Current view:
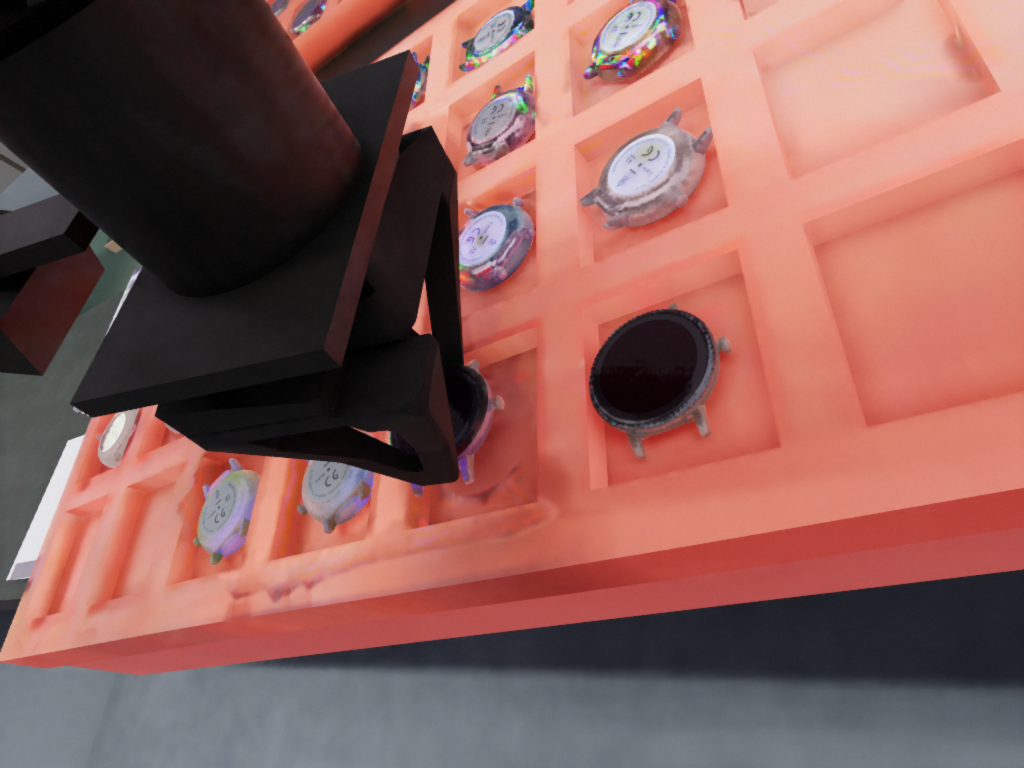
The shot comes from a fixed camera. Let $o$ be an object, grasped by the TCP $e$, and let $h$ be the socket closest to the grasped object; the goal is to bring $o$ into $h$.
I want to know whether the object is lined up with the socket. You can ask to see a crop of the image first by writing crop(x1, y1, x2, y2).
crop(270, 250, 650, 630)
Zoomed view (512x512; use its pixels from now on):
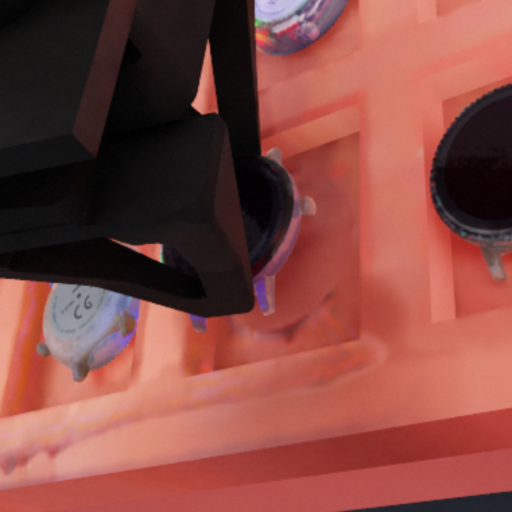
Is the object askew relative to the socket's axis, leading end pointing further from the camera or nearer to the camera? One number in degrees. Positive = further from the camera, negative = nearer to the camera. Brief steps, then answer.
If it were straight, the object would be seen about 48° from end-on
It's seen about 48° from end-on
Its tail end leans 48 - 48 = 0°
So: 0
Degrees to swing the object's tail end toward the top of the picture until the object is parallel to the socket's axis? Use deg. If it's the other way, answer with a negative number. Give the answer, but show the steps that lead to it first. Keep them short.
Leading end at (245, 241)
10 mm back along its center line: (223, 223)
If it were straight, that would be at (220, 226)
The difference has a component of 3.6 px toward the top of the picture
At about 3.87 px/mm, that's 3.6 / 3.87 = 0.9 mm
Its tail end leans asin(0.9 / 10) = 5° that way, so its leading end points toward the bottom of the picture
So: -5
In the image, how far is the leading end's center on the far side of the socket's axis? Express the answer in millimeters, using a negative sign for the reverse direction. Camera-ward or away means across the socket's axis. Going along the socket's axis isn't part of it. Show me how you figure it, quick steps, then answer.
Leading end at (245, 241), socket at (273, 238)
Gap along the axis ≈ 3.2 mm
Pushed straight in, it lands at (253, 245)
Its miss has a component of 13.8 px further from the camera
Scale that way ≈ 2.53 px/mm
Offset = 13.8 / 2.53 = 5.5 mm
So: 5.5
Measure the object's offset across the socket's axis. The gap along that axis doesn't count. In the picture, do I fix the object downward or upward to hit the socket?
Fix it upward in the picture.
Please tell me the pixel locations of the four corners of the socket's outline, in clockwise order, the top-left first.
(206, 161), (361, 100), (361, 340), (182, 381)
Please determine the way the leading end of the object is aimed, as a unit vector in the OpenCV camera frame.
[0.52, 0.50, 0.69]
